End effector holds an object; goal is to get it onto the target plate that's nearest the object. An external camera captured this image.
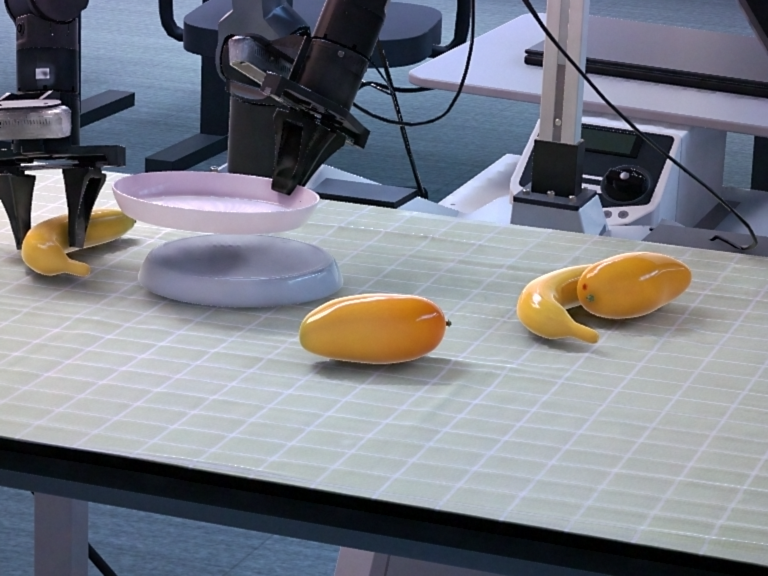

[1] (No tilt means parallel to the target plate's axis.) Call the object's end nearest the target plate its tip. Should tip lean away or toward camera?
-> away
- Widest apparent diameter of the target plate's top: 183 px
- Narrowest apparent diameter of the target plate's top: 47 px
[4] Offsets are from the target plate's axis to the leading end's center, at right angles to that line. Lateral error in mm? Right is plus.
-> -24.7 mm
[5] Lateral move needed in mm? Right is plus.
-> 24.7 mm
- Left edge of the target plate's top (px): (148, 253)
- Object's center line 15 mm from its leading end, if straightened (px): (214, 199)
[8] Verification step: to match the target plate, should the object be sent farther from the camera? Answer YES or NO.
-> YES
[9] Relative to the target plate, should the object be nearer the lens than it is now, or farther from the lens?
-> Farther
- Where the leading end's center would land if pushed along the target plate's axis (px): (213, 259)
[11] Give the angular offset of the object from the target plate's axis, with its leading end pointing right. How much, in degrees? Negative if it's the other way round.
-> -3
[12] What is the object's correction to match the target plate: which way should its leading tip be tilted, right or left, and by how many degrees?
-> Right, 3 degrees
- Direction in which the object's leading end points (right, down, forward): [-0.08, 0.97, 0.22]
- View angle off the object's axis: 79°
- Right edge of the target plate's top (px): (333, 257)
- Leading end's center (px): (214, 215)
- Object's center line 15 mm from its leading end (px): (215, 199)
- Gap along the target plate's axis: 40.3 mm
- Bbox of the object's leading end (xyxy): [120, 197, 306, 235]
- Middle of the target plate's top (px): (241, 255)
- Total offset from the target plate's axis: 29.8 mm
